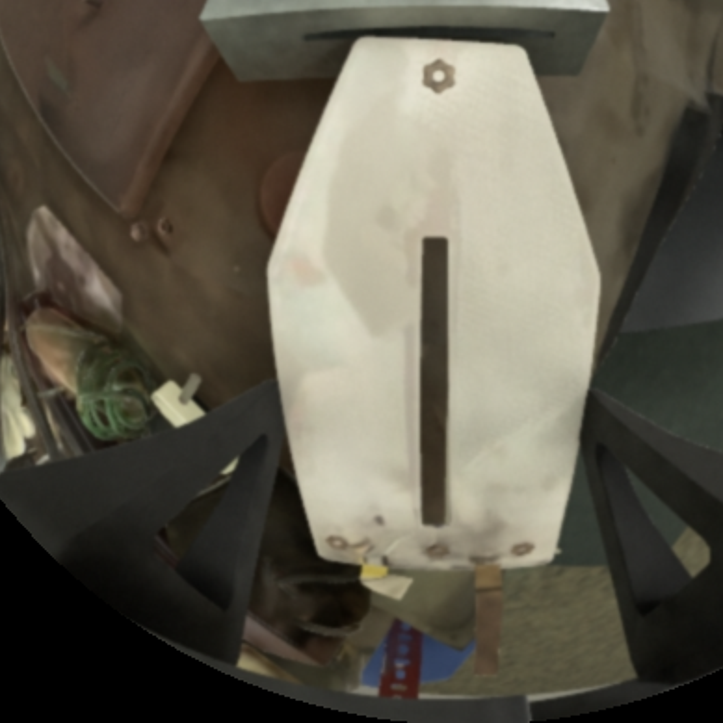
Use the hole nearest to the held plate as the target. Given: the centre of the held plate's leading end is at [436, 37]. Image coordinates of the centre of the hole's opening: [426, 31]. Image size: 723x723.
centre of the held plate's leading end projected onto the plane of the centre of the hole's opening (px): [436, 31]
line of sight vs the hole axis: 48°
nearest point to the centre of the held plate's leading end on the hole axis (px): [426, 37]
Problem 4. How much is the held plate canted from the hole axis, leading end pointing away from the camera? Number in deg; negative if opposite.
-22
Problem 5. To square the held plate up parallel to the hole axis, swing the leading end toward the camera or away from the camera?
away
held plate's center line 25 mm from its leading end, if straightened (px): [436, 133]
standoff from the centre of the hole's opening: 1.8 mm
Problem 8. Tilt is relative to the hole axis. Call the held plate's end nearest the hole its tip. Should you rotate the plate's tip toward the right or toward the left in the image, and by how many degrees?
Toward the left, 2°
